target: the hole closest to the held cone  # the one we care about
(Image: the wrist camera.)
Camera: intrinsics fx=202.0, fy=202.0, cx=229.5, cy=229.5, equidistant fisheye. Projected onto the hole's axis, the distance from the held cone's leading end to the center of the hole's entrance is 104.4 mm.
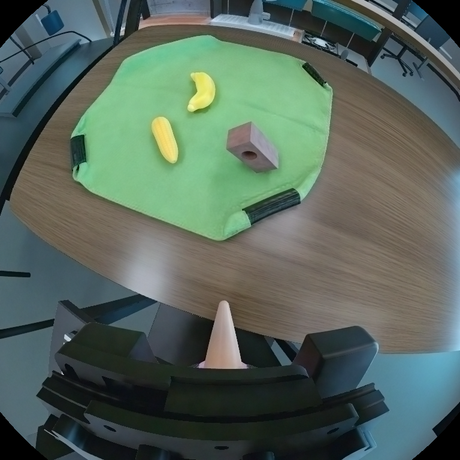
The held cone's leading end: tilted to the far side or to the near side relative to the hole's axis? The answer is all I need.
near side

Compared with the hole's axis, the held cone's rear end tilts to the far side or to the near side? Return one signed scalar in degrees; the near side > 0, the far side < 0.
-6

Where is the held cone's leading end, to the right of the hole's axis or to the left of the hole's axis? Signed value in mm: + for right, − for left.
-8.1
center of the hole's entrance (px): [249, 155]
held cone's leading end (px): [223, 300]
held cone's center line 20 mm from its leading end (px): [223, 328]
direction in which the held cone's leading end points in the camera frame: [0.02, -1.00, 0.09]
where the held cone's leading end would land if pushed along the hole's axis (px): [238, 154]
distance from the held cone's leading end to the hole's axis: 8.1 mm
